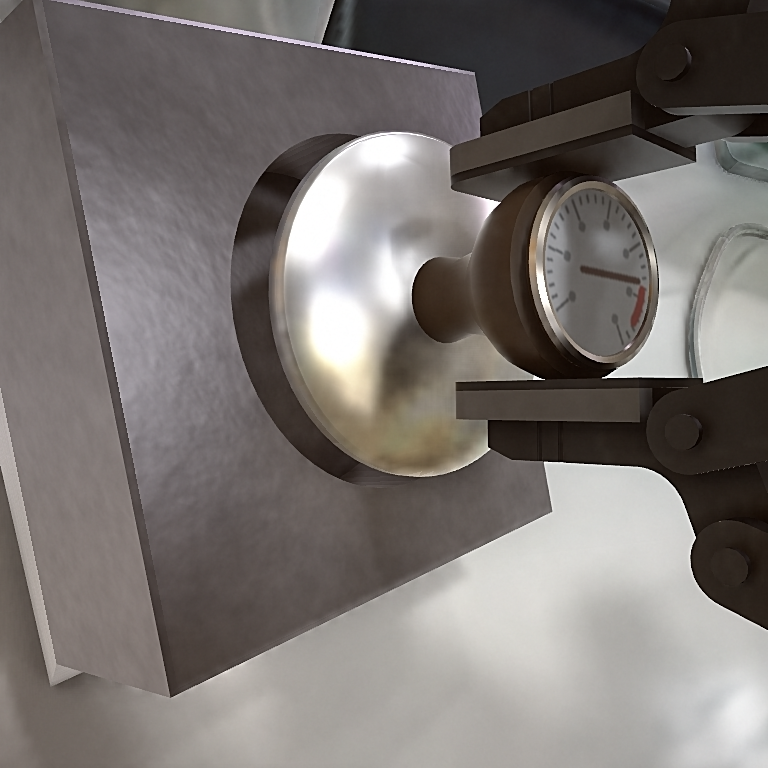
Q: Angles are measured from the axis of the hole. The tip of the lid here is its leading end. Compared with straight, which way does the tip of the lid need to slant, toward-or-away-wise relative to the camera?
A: Toward the camera
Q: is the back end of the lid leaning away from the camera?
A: no
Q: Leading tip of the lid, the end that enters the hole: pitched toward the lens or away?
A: Away
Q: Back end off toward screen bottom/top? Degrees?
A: Toward screen bottom, 1.9°
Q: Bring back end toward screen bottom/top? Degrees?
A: Toward screen top, 1.9°
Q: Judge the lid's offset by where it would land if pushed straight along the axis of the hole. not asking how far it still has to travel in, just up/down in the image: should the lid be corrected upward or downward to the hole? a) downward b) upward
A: b
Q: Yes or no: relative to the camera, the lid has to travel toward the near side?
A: Yes
